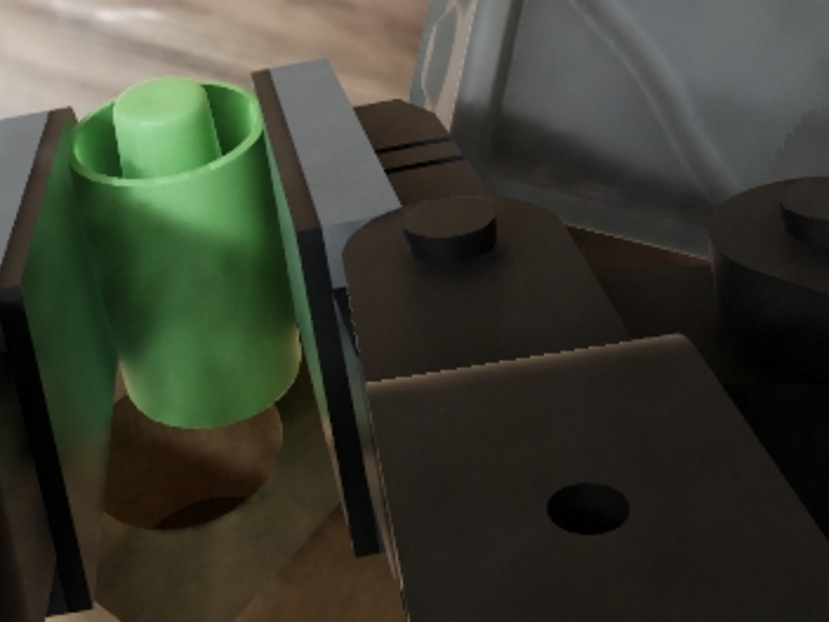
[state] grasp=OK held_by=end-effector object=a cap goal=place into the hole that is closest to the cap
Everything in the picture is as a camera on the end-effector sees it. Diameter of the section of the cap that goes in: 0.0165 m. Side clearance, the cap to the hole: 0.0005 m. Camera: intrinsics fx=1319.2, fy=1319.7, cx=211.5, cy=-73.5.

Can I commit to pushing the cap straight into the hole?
No. Swing the cap's rear end 2° left and 4° toward the camera, pivoting on its leading end. Shift the cap 4.3 mm left and 3.9 mm toward the camera. Then push it straight in.
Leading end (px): (213, 366)
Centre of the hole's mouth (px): (182, 444)
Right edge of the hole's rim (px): (279, 415)
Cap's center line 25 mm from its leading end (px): (162, 117)
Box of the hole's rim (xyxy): [82, 369, 282, 530]
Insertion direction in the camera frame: [0.19, 0.89, 0.41]
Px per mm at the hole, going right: 11.7
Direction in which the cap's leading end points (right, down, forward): [0.17, 0.92, 0.34]
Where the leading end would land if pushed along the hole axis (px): (221, 398)
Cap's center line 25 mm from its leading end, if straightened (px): (154, 131)
